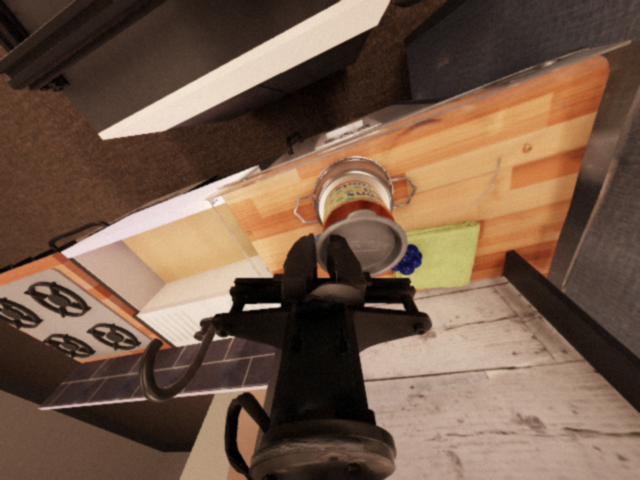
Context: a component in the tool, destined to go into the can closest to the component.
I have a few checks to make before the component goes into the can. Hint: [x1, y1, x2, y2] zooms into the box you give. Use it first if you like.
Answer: [280, 160, 430, 310]
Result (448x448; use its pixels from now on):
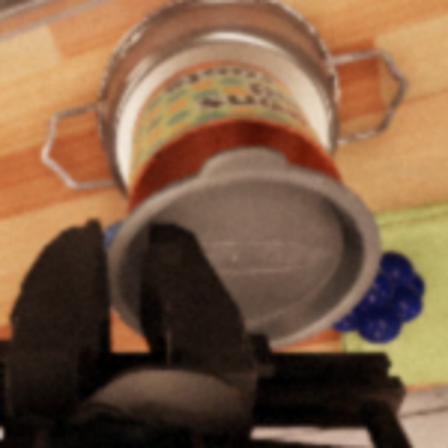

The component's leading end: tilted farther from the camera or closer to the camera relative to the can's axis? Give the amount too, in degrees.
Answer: Closer, 11.0 degrees

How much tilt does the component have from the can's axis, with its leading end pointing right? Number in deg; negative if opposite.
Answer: -1.0

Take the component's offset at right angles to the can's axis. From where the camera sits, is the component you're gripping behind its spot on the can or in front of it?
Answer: In front
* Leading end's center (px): (235, 257)
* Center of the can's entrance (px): (234, 219)
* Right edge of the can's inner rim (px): (342, 199)
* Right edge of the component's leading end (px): (347, 236)
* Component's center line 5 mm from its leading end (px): (238, 272)
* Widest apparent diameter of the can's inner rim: 212 px
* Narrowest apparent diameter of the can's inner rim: 175 px
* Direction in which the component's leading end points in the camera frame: [-0.01, -0.69, 0.72]
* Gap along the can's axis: 28.3 mm
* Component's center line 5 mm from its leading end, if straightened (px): (237, 269)
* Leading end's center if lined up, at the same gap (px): (245, 277)
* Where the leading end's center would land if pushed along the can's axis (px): (225, 200)
